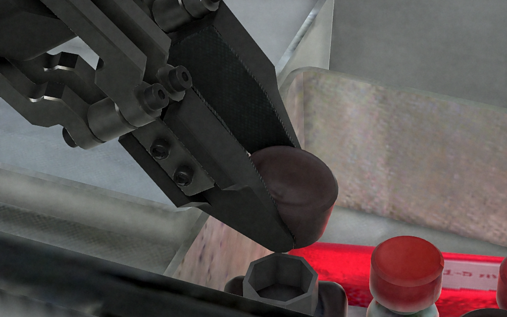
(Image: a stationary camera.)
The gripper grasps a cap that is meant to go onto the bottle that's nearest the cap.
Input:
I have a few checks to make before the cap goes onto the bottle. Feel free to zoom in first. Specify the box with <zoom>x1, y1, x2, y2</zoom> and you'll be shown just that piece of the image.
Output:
<zoom>180, 97, 400, 317</zoom>
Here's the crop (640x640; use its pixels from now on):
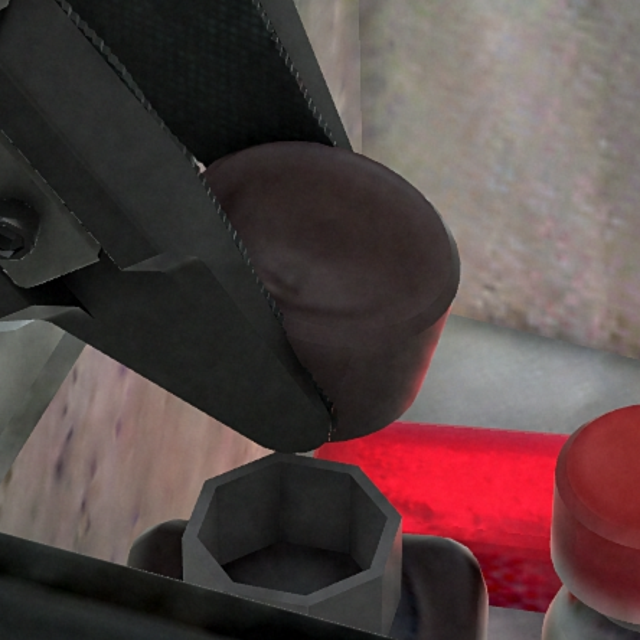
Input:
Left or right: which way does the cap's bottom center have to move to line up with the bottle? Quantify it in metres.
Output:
right, 0.0003 m
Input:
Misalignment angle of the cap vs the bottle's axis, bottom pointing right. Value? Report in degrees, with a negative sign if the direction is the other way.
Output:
-14.1
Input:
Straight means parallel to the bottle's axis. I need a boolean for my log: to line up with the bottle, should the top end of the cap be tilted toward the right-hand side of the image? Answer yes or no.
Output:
no
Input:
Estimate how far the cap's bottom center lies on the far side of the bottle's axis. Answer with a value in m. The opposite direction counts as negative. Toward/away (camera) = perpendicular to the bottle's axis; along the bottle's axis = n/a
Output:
0.0003
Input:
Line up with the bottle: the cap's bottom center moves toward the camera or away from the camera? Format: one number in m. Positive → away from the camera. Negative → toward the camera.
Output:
-0.0003
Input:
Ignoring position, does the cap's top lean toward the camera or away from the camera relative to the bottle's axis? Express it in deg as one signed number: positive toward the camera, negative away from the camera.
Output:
4.0
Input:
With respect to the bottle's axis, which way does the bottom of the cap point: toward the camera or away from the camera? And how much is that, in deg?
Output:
away, 4.0°
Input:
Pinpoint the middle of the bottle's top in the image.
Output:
[292, 527]
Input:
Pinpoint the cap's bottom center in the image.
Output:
[288, 342]
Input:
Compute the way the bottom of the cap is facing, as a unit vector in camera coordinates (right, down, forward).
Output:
[-0.23, 0.70, 0.68]
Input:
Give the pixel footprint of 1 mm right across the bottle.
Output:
9.8
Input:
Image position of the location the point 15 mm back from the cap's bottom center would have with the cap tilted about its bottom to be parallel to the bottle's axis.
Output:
[287, 226]
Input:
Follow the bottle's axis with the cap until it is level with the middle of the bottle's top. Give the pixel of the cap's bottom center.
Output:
[289, 525]
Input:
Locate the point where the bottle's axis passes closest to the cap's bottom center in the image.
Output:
[291, 344]
